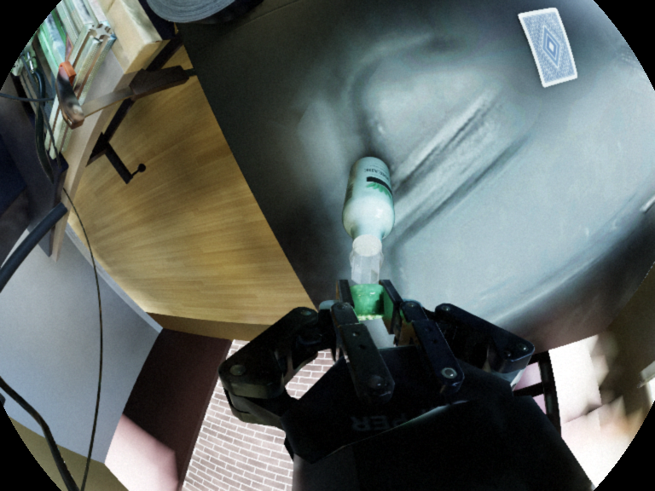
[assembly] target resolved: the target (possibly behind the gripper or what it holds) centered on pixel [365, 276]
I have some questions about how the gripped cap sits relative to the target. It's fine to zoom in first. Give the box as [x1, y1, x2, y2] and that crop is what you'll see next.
[320, 240, 420, 340]
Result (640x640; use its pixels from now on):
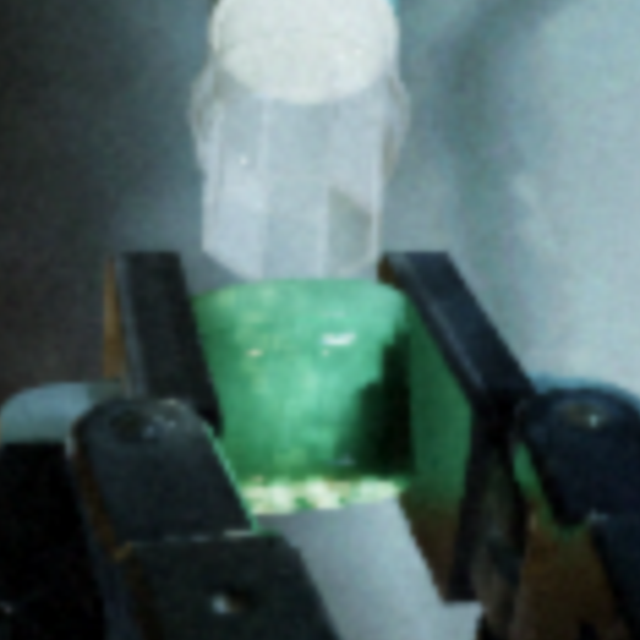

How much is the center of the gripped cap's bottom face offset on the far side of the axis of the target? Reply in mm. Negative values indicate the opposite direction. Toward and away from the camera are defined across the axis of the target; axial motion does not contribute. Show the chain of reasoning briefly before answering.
Leading end at [284, 309], target at [291, 231]
Gap along the axis ≈ 11.0 mm
Pushed straight on, it lands at [289, 229]
Its miss has a component of 1.9 px toward the camera
Scale that way ≈ 6.05 px/mm
Offset = 1.9 / 6.05 = 0.3 mm
Answer: -0.3

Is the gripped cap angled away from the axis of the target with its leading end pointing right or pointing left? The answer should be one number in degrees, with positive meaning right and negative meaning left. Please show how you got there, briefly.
Leading end at [284, 309]
10 mm back along its center line: [290, 403]
If it were straight, that would be at [278, 387]
The difference has a component of 13.3 px right
At about 9.91 px/mm, that's 13.3 / 9.91 = 1.3 mm
Its back end leans asin(1.3 / 10) = 7° that way, so its leading end points left
Answer: -7

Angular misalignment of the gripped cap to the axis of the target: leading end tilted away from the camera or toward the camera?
toward

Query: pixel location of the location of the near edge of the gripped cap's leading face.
[294, 276]

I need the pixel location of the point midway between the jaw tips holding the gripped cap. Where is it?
[272, 331]
